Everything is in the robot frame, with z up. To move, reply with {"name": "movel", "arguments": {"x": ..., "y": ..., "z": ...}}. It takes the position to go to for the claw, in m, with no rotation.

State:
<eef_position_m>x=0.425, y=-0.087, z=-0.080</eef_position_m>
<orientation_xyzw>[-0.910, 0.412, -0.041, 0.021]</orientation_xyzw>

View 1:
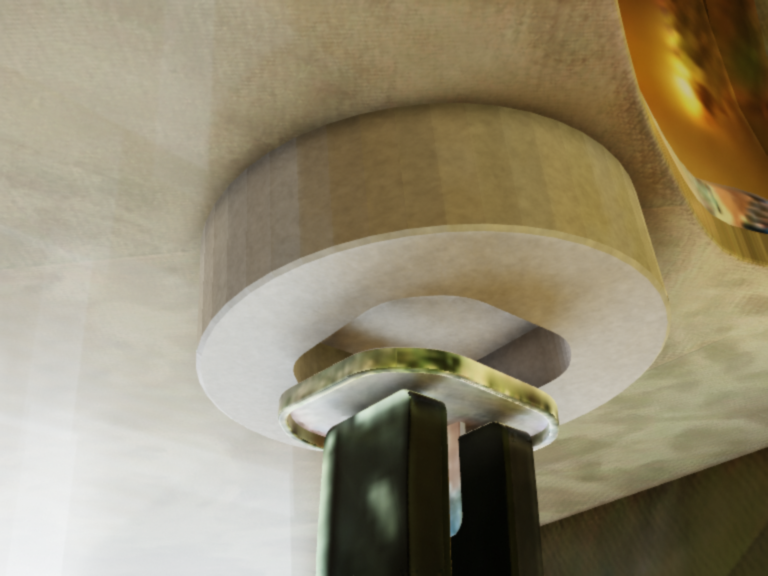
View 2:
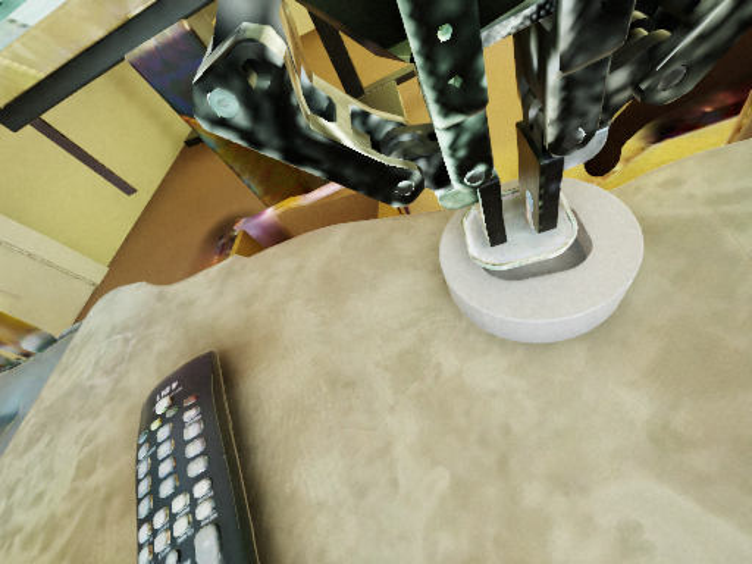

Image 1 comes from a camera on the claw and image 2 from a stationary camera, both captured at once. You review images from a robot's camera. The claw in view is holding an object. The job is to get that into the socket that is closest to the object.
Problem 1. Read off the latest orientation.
[-0.910, 0.412, -0.041, 0.021]
